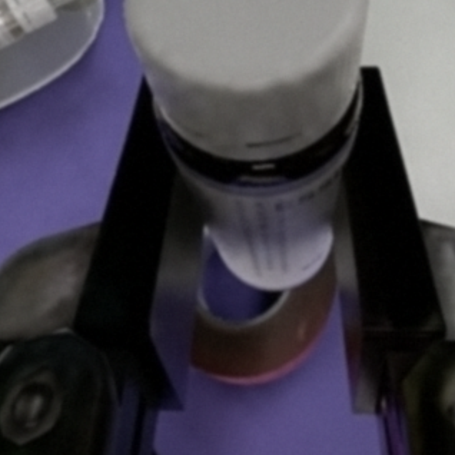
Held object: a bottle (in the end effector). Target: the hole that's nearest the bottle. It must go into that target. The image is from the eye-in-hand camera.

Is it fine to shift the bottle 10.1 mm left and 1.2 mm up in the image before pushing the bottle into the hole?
Yes. It's already straight, so go ahead.
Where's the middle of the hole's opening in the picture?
x=239, y=264
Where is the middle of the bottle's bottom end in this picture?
x=274, y=232
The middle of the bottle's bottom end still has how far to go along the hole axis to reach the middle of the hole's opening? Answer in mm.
Hard to tell from nearly end-on: about 21 to 36 mm. A look from the side would help.
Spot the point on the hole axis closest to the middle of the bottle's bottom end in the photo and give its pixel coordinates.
x=225, y=227
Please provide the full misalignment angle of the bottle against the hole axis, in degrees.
0.2°
